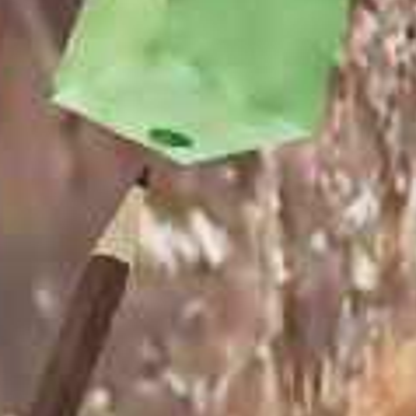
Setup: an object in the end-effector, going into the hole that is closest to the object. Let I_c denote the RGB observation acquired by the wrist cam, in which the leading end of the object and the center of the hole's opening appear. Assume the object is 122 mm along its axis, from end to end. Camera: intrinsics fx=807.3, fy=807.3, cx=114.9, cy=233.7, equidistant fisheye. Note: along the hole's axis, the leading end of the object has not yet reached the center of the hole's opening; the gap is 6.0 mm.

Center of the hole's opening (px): (169, 138)
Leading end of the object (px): (148, 166)
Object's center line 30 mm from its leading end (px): (78, 350)
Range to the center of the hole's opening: 12.6 cm
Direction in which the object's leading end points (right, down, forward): [0.34, -0.89, 0.30]
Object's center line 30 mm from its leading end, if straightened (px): (85, 355)
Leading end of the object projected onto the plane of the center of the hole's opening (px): (160, 130)

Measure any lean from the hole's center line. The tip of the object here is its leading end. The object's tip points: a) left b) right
b

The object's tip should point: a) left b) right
a

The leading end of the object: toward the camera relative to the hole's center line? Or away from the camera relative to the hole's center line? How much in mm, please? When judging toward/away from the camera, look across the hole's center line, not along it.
Toward, 2.0 mm

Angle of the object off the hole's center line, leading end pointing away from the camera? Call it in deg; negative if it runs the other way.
+6
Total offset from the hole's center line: 2.7 mm
